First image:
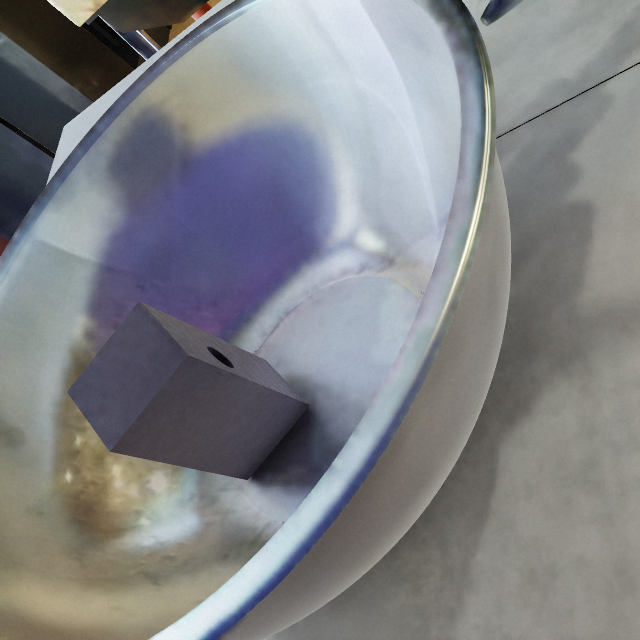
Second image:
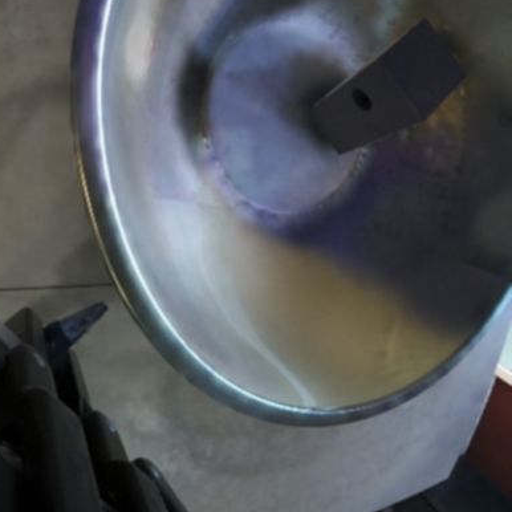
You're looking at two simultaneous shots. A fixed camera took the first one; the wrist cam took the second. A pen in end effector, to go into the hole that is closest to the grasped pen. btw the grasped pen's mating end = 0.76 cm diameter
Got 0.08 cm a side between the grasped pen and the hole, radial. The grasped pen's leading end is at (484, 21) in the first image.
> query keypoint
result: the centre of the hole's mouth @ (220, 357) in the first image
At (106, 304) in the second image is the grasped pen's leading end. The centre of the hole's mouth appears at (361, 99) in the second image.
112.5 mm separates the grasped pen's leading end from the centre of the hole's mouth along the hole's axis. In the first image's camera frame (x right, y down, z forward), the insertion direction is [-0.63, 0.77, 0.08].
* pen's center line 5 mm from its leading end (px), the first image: (497, 7)
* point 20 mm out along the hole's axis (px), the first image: (266, 301)
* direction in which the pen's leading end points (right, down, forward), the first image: [-0.69, 0.73, 0.02]
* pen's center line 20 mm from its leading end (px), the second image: (55, 339)
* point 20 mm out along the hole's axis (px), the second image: (326, 130)
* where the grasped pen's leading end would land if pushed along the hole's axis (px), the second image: (365, 94)
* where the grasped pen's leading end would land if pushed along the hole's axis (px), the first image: (214, 355)

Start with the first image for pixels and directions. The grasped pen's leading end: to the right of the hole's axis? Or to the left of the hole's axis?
left

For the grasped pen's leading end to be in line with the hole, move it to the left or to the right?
right

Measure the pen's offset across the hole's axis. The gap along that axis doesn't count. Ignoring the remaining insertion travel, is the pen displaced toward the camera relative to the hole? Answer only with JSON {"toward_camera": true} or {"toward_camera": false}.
{"toward_camera": true}

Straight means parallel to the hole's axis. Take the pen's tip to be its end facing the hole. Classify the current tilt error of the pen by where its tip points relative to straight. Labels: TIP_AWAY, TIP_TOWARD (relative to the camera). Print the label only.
TIP_TOWARD
